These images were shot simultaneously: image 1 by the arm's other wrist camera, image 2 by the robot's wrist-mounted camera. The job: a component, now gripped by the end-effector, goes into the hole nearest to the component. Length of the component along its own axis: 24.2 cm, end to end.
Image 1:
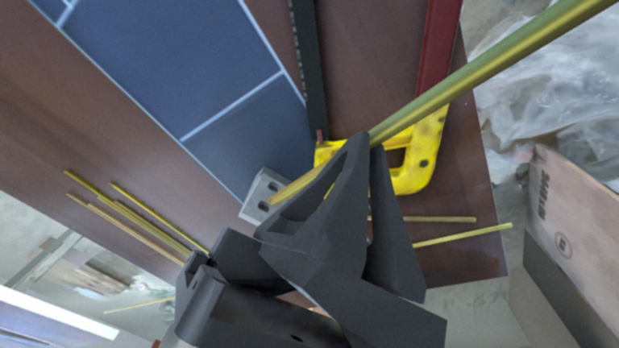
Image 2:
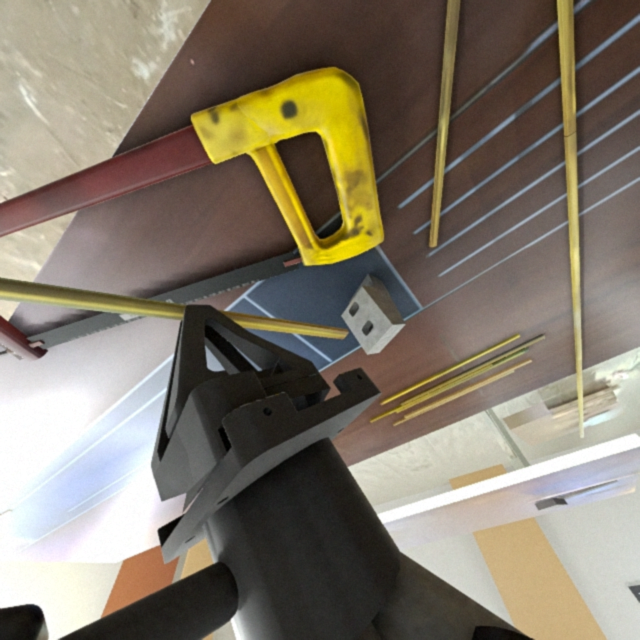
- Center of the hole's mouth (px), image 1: (264,206)
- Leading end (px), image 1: (271,202)
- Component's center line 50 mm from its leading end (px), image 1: (298,185)
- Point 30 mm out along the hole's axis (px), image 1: (273,199)
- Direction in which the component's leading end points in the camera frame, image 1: [-0.57, 0.38, 0.73]
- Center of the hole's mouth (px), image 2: (367,328)
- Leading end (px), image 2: (344,334)
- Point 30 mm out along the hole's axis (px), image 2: (345,329)
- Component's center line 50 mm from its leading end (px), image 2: (298,328)
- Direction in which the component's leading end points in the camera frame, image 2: [0.79, 0.13, 0.61]
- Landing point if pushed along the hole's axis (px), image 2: (369,332)
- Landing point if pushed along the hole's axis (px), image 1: (262,209)
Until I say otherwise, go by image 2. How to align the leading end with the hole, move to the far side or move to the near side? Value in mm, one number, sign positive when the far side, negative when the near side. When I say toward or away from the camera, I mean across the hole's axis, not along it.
2
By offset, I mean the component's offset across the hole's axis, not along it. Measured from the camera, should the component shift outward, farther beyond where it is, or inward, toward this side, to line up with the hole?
Outward
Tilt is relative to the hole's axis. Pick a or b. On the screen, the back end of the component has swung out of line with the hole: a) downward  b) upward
b
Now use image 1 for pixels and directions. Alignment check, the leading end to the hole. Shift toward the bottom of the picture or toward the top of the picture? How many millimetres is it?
Up, 4 mm
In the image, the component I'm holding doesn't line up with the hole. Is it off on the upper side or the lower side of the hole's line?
lower
